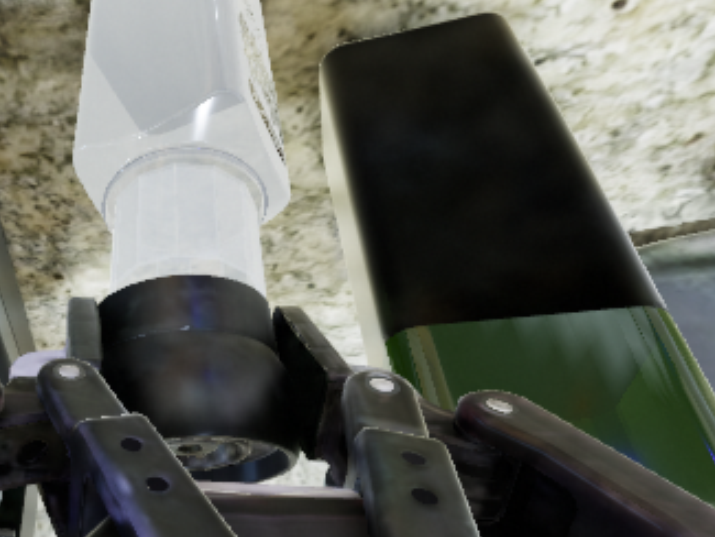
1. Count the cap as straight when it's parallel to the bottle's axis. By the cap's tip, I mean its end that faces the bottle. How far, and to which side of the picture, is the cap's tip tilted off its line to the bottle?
4° to the left

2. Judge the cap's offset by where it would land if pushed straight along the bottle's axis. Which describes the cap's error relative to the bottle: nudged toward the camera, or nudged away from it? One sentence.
It's nudged away from the camera.

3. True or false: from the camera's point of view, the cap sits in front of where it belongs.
False

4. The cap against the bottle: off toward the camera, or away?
away

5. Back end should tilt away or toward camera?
toward

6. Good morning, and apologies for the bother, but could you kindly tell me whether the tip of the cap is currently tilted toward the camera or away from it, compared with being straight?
Toward

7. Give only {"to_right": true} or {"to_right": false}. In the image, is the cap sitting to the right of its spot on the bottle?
{"to_right": false}

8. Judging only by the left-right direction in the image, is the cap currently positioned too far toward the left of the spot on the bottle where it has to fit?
Yes
